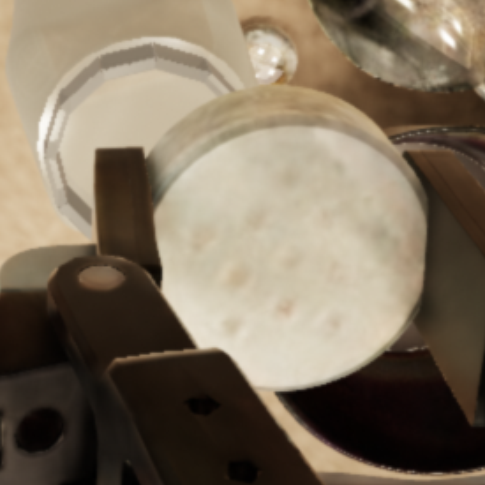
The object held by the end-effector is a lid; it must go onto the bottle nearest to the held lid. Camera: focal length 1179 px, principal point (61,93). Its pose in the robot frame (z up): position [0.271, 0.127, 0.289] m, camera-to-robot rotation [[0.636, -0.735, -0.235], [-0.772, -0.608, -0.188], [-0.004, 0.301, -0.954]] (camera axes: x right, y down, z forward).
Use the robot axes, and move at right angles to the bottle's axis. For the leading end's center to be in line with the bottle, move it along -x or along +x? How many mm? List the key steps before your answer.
Move right ≈ -14.6 mm, along [0.84, -0.55, 0.00]
Move farther from the camera ≈ -4.1 mm, along [-0.55, -0.84, 0.00]
x: -14.6 × 0.84 + -4.1 × -0.55 = -10.0 mm
Answer: -x, 10.0 mm
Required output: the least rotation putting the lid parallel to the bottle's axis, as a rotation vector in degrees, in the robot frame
[0, -1, 0]
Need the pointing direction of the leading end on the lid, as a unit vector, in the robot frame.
[-0.01, 0.01, -1.00]
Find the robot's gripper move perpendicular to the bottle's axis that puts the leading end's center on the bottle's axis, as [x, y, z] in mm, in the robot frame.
[-10.0, 11.5, 0.0]
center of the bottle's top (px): (151,161)
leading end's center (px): (266,215)
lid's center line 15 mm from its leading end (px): (285,259)
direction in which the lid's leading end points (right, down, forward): [-0.01, -0.30, 0.95]
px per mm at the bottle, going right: 6.1
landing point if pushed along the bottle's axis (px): (243,159)
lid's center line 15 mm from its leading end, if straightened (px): (284,259)
